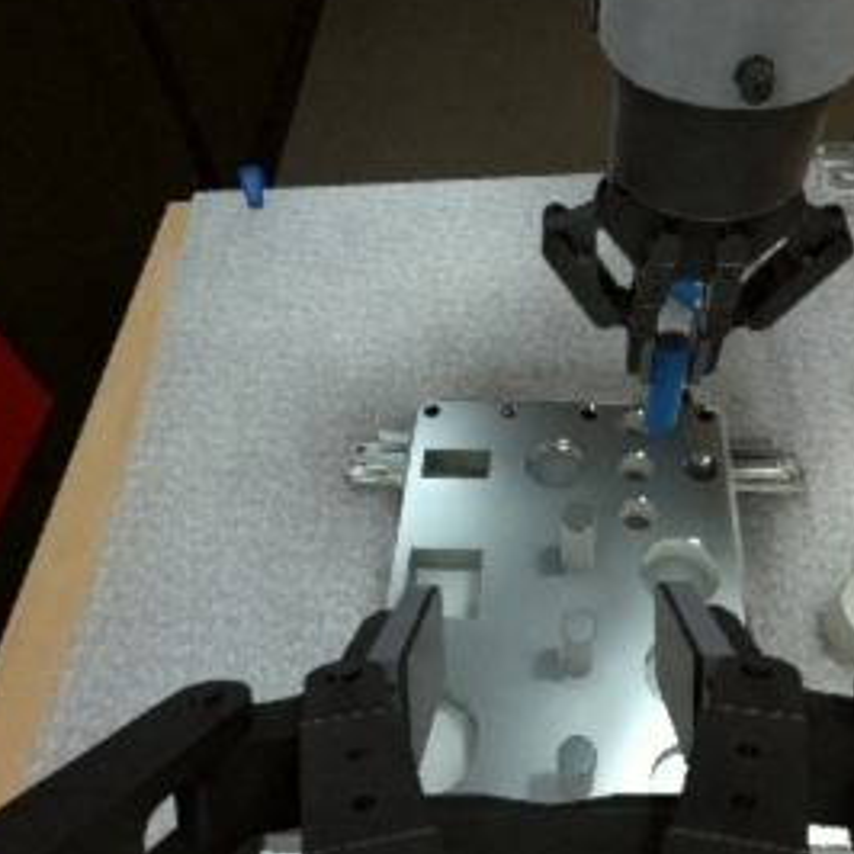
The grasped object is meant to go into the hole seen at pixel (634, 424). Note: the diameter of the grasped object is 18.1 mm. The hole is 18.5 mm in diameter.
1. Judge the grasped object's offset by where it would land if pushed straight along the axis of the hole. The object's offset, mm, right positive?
13.2 mm
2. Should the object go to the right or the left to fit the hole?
It should go to the left.
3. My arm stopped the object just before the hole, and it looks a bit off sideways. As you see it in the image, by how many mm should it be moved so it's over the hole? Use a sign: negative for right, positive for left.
+13.2 mm
